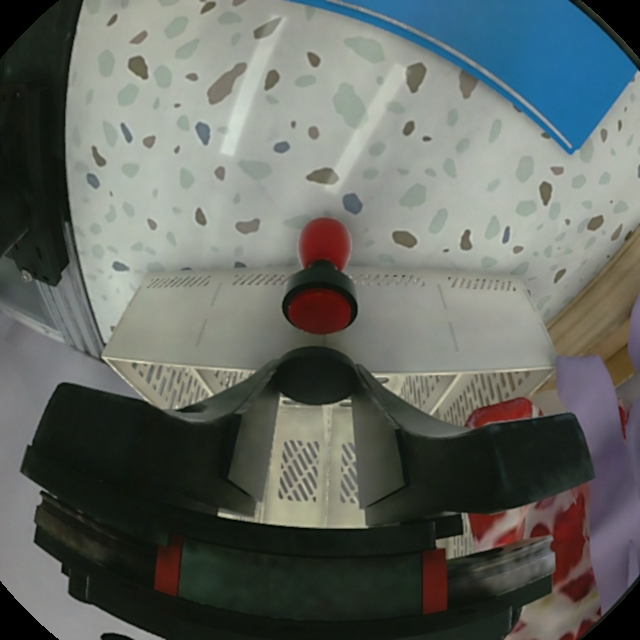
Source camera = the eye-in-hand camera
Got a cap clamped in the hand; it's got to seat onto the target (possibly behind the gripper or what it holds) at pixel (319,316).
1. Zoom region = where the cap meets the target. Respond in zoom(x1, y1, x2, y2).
zoom(200, 230, 380, 410)
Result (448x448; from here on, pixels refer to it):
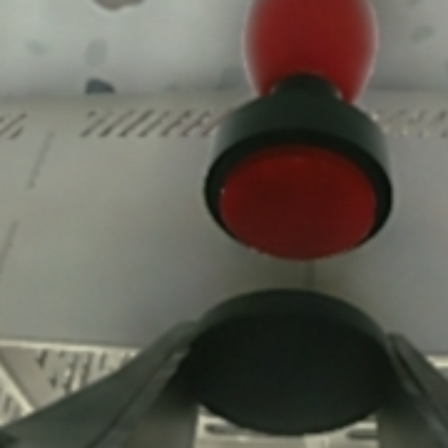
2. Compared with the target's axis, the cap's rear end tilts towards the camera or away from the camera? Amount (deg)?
Towards, 7°
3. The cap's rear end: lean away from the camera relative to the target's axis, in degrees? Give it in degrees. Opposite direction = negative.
-7
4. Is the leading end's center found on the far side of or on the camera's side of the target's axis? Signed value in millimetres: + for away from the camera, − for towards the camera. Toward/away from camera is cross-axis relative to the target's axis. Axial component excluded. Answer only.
14.6
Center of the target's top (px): (296, 214)
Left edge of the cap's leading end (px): (187, 348)
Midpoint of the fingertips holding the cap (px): (292, 304)
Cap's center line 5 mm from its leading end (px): (288, 377)
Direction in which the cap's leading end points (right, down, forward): [0.04, -0.67, 0.75]
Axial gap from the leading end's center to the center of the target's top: 24.1 mm
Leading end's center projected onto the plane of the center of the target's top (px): (296, 259)
